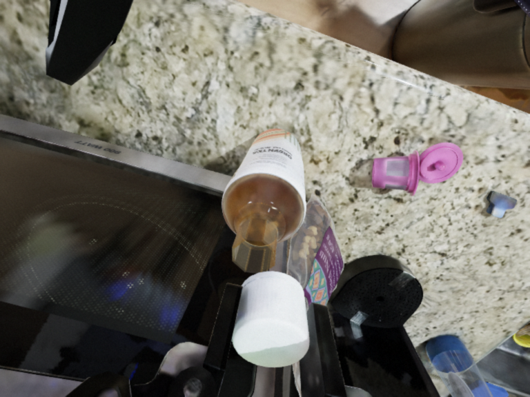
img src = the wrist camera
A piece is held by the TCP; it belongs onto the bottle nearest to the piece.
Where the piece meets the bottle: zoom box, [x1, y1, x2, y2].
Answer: [190, 200, 380, 390]
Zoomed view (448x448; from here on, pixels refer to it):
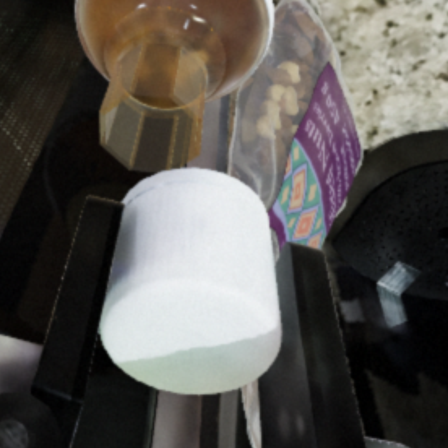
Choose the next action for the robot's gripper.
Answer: Shift the piece 11.9 mm left and 2.0 mm towards the camera. Then push it straight on.
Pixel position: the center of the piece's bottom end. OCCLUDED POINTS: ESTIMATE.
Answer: (192, 224)
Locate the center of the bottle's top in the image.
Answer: (150, 133)
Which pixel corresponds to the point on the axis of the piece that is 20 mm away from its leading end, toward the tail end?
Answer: (184, 318)
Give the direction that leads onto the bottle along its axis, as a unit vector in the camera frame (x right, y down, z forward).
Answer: [0.10, -0.44, 0.89]
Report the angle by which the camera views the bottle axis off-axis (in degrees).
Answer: 41°
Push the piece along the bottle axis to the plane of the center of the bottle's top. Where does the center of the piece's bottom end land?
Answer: (199, 148)
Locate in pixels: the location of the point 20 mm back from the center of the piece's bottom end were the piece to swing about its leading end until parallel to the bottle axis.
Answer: (183, 317)
